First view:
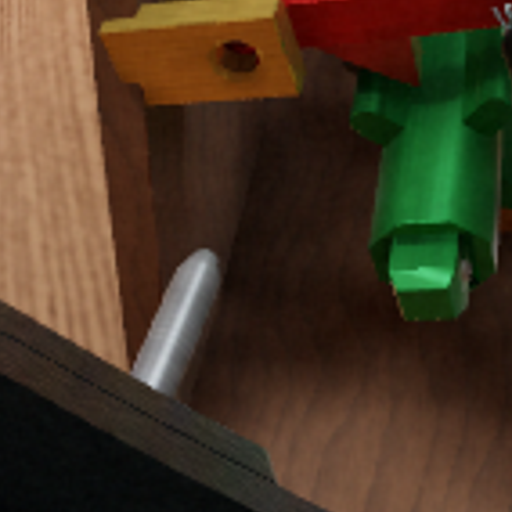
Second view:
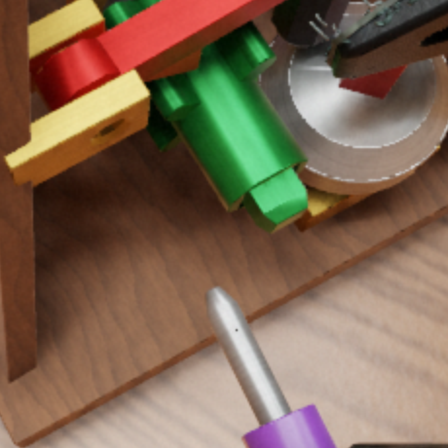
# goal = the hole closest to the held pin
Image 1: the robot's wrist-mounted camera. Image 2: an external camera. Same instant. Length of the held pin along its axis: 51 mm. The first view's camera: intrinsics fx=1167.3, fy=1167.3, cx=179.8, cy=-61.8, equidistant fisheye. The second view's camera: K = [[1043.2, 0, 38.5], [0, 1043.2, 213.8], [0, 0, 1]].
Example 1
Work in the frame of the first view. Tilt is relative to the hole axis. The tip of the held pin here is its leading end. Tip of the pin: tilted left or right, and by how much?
Right by 6°
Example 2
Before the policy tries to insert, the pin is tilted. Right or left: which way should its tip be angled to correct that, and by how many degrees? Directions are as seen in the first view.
Left, 6 degrees
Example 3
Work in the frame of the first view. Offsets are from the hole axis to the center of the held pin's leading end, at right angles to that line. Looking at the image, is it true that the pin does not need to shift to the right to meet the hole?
Yes
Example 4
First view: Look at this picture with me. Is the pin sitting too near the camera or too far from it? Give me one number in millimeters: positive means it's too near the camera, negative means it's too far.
-3.3 mm
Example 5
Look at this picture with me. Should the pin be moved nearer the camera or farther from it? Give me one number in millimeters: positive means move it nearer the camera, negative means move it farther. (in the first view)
+3.3 mm
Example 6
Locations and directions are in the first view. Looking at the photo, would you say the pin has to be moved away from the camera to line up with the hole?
No
